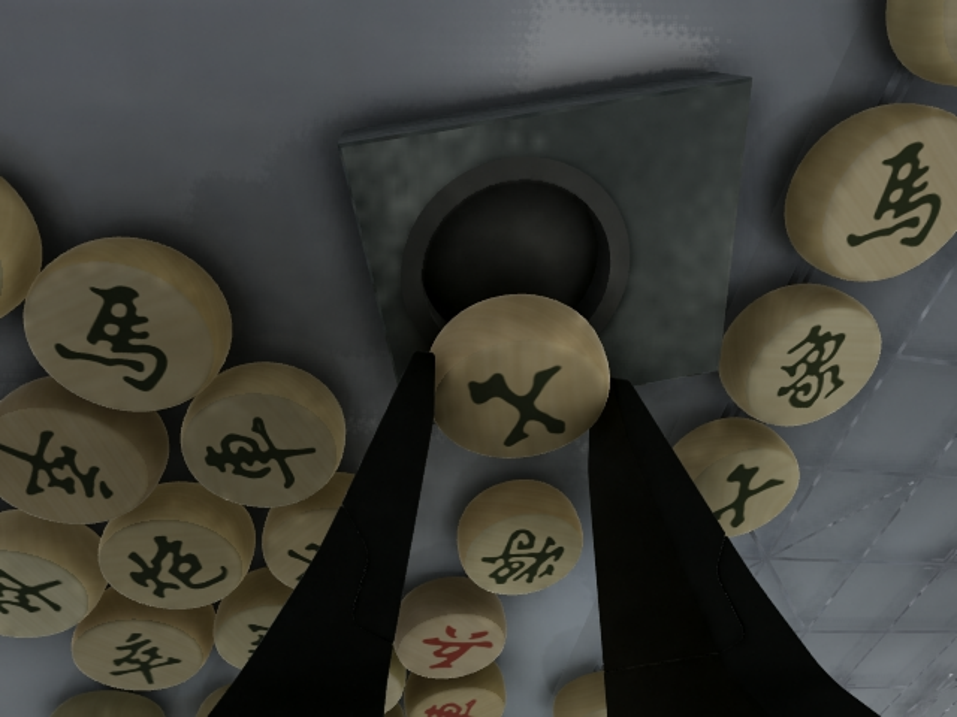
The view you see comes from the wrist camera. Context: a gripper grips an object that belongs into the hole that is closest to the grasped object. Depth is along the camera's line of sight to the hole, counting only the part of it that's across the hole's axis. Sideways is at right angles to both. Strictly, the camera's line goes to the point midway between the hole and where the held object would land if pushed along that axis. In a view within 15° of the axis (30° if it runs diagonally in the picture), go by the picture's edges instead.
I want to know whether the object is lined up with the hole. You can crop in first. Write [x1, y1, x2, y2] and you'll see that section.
[290, 30, 720, 460]
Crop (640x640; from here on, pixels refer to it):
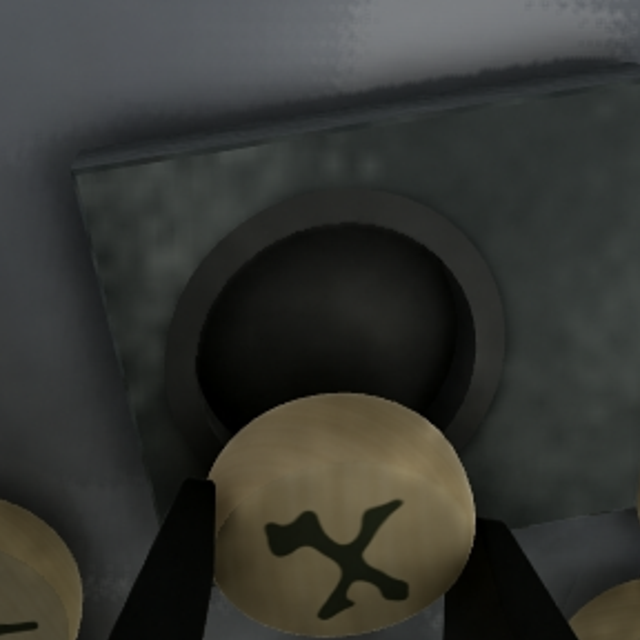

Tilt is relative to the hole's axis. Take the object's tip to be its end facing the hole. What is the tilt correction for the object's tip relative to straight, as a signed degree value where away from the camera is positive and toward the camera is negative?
+10.2°

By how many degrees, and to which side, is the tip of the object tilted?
8.2° to the right

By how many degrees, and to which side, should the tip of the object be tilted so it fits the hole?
8.2° to the left

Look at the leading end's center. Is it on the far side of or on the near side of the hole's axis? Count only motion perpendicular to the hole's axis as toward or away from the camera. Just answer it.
far side

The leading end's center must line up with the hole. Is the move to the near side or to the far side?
near side

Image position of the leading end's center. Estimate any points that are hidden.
x=330, y=488

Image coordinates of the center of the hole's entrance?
x=338, y=368

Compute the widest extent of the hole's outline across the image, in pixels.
287 px

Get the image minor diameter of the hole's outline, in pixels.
259 px

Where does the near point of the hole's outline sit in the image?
x=285, y=236

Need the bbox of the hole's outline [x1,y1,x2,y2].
[195, 222, 475, 490]

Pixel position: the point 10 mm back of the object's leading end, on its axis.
x=339, y=540

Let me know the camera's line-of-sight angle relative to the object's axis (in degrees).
43.8 deg

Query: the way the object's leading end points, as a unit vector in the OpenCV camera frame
[-0.07, -0.68, 0.73]

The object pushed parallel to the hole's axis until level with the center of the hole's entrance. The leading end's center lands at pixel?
x=325, y=473
